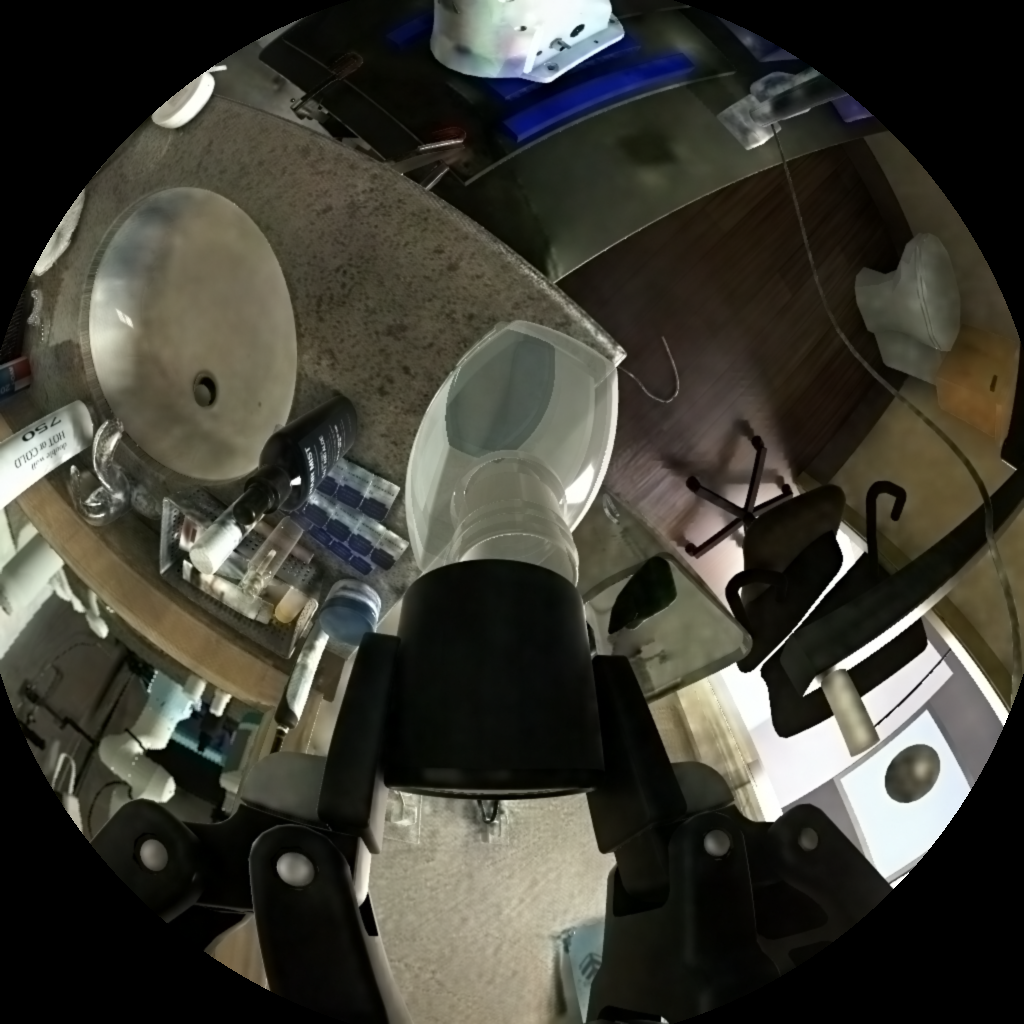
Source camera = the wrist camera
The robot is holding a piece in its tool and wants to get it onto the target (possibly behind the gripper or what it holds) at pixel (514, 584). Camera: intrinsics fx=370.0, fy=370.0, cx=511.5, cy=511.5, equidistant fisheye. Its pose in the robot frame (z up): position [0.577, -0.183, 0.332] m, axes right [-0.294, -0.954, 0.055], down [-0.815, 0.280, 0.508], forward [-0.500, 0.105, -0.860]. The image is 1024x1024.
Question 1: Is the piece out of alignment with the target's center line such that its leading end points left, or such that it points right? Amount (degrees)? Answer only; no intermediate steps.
right, 2°
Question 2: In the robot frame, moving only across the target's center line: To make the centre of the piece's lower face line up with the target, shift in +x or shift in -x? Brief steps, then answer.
Move right ≈ 5.8 mm, along [-0.27, -0.96, 0.00]
Move away from the camera ≈ 3.2 mm, along [-0.96, 0.27, 0.00]
x: 5.8 × -0.27 + 3.2 × -0.96 = -4.6 mm
=> -x
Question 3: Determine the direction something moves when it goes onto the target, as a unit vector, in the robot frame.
[0.00, 0.00, -1.00]
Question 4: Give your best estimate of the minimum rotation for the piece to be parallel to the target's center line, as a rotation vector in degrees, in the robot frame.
[5, 11, 0]
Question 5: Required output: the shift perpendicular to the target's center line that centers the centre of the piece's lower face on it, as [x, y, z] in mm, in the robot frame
[-4.6, -4.8, 0.0]
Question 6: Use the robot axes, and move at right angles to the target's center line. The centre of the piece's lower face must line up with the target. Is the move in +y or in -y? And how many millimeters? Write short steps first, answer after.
Move right ≈ 5.8 mm, along [-0.27, -0.96, 0.00]
Move away from the camera ≈ 3.2 mm, along [-0.96, 0.27, 0.00]
y: 5.8 × -0.96 + 3.2 × 0.27 = -4.7 mm
=> -y, 4.7 mm
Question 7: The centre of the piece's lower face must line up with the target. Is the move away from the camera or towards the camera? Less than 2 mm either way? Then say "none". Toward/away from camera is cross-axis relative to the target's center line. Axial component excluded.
away
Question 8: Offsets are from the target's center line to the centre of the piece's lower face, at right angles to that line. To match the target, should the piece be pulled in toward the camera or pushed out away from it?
Pushed out
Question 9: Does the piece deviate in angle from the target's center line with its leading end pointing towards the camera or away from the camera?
towards
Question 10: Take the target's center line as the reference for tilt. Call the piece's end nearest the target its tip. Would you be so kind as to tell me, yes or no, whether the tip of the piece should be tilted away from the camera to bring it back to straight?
Yes
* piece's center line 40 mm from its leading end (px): (492, 792)
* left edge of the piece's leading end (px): (405, 613)
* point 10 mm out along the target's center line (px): (517, 611)
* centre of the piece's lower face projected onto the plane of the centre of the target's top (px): (491, 576)
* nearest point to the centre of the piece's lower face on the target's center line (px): (518, 621)
